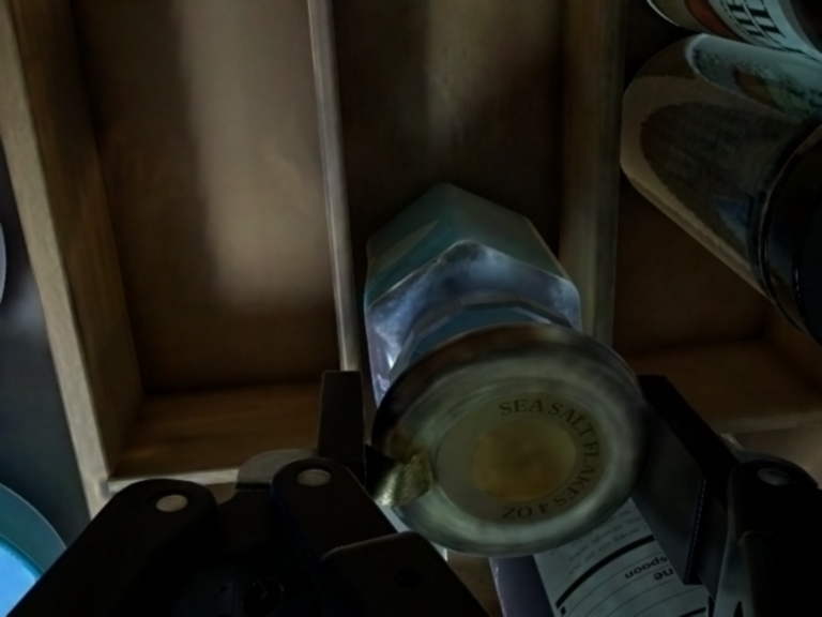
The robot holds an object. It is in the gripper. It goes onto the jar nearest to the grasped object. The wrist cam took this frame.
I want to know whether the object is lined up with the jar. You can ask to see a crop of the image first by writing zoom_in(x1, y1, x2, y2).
zoom_in(290, 90, 740, 540)
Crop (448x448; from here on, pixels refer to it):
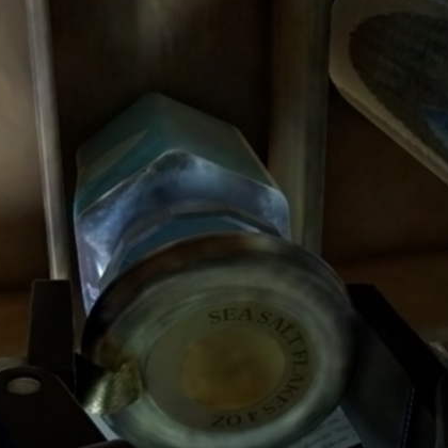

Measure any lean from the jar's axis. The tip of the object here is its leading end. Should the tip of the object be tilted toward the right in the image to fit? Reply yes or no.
no

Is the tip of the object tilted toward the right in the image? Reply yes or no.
yes

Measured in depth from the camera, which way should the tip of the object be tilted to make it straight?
Away from the camera

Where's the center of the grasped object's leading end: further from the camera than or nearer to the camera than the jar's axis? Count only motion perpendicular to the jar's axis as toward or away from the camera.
Nearer

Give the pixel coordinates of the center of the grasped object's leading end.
(218, 345)

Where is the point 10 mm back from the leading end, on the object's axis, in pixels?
(227, 383)

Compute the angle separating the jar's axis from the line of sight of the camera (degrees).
30

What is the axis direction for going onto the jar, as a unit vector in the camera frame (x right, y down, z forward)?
[-0.09, -0.38, 0.92]

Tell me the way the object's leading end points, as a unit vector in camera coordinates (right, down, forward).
[-0.07, -0.52, 0.85]

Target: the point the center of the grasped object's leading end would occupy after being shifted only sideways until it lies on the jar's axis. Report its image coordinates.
(226, 369)

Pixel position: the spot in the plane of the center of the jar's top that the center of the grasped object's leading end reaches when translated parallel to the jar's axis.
(195, 284)
